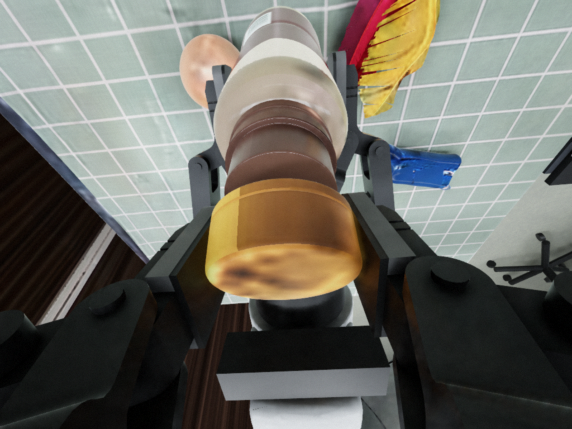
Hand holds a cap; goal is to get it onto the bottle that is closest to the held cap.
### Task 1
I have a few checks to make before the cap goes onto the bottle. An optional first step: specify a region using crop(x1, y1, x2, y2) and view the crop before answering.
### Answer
crop(160, 90, 400, 330)
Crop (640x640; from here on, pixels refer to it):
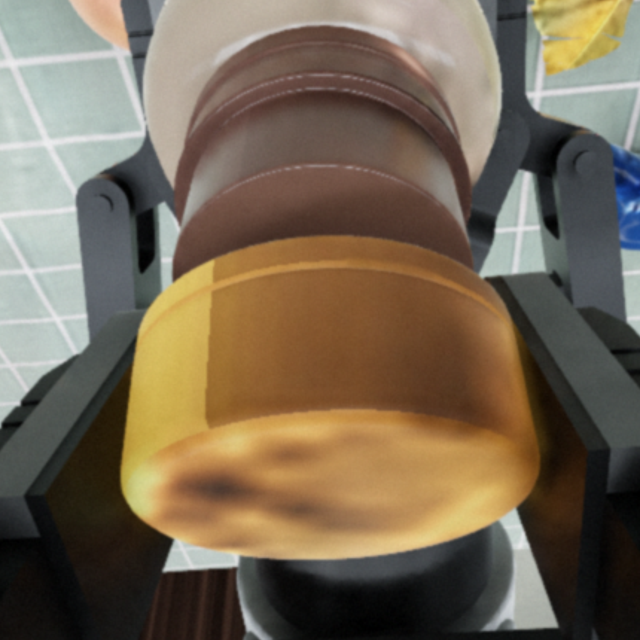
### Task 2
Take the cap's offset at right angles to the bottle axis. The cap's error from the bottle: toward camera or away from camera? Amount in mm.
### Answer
Away from camera, 2.2 mm.
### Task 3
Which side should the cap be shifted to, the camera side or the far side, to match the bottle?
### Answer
The camera side, 2.2 mm.
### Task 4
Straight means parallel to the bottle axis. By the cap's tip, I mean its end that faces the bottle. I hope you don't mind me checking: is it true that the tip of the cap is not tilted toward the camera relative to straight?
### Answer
No
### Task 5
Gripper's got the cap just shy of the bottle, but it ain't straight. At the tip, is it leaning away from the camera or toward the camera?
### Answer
Toward
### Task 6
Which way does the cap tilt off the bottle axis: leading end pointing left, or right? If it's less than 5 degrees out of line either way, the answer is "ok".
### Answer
ok
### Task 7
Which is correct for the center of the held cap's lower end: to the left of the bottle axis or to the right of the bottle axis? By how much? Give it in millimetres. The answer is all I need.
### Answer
Right, 0.2 mm
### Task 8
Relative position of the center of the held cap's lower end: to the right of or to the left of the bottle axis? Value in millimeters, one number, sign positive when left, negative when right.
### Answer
-0.2
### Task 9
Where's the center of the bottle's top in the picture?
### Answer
(323, 295)
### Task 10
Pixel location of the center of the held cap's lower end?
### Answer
(326, 359)
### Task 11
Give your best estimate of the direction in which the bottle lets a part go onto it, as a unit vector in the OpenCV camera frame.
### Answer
[-0.02, -0.72, 0.69]
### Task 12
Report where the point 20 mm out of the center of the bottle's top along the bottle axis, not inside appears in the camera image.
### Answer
(325, 441)
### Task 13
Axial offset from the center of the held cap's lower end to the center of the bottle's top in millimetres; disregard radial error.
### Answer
7.8 mm
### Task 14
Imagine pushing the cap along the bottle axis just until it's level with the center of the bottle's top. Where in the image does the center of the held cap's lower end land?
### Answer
(325, 309)
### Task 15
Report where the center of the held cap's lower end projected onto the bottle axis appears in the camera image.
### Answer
(324, 345)
